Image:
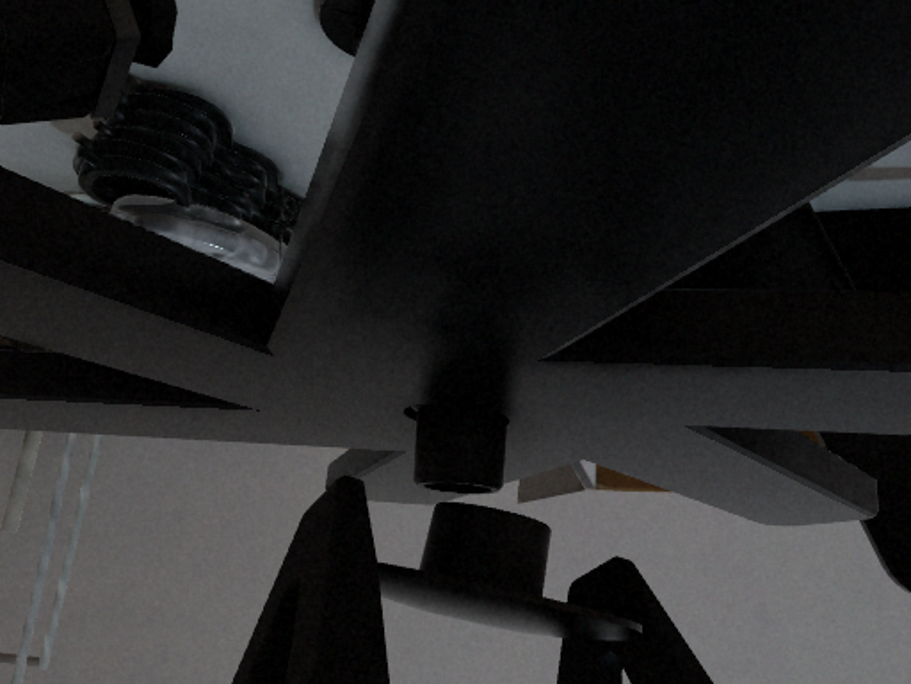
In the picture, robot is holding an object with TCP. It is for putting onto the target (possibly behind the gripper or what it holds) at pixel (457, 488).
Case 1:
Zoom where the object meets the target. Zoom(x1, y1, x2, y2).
zoom(370, 404, 650, 684)
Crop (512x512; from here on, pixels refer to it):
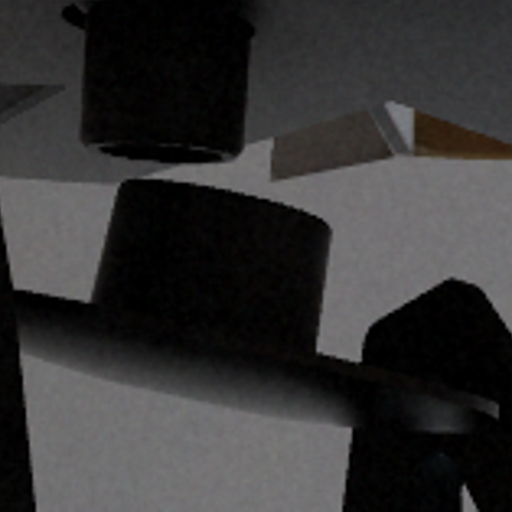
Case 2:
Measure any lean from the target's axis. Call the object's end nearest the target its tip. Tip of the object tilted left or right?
Right
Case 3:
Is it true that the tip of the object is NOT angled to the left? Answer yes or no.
yes
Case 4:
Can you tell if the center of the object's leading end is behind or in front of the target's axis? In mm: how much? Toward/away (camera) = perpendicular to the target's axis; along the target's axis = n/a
Can't tell exactly from this view: somewhere between 11.0 mm in front and 1.0 mm in front. I'd look again from closer, or from another side.
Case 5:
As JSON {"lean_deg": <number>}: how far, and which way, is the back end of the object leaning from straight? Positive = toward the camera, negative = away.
{"lean_deg": 2}
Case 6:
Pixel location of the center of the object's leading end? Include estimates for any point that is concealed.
[225, 205]
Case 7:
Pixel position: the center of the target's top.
[160, 153]
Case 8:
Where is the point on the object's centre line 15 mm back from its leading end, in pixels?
[191, 380]
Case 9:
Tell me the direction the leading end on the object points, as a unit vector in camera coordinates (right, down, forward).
[0.21, -0.92, 0.32]
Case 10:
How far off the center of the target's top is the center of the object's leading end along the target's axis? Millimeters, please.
4.4 mm
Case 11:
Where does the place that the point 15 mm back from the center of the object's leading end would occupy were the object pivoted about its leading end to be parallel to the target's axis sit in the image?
[214, 383]
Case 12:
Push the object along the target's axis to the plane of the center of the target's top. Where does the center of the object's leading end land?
[228, 154]
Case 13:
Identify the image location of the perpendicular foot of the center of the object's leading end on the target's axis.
[156, 203]
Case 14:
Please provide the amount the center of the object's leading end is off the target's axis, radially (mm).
6.7 mm
